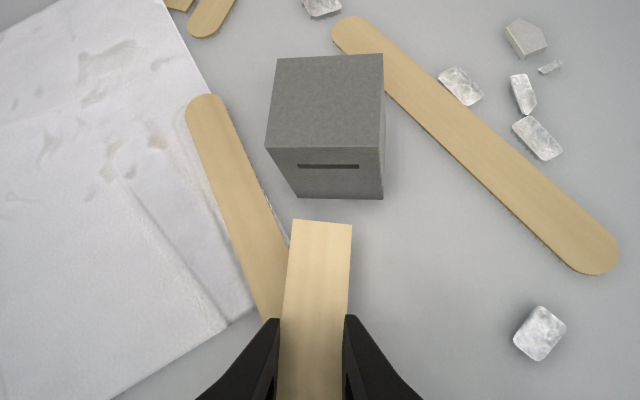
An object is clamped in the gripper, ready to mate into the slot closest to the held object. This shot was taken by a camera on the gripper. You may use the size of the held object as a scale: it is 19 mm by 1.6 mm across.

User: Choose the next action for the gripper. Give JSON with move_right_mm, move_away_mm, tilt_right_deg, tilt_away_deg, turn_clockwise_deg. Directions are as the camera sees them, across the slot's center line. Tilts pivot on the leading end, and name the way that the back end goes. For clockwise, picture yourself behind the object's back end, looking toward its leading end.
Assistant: {"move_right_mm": 0.2, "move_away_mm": -1.7, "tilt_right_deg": 0, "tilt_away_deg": 0, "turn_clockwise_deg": -15}
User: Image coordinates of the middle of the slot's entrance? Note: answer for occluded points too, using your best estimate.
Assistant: (328, 166)
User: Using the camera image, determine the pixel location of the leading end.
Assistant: (322, 222)
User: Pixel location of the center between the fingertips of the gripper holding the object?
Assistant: (311, 333)
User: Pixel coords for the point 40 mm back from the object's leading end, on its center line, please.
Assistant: (310, 356)
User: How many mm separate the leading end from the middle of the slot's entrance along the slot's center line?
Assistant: 19 mm
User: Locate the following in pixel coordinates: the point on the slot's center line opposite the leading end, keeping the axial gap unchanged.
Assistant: (323, 220)
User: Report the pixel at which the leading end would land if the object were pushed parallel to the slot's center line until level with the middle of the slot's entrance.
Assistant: (327, 168)
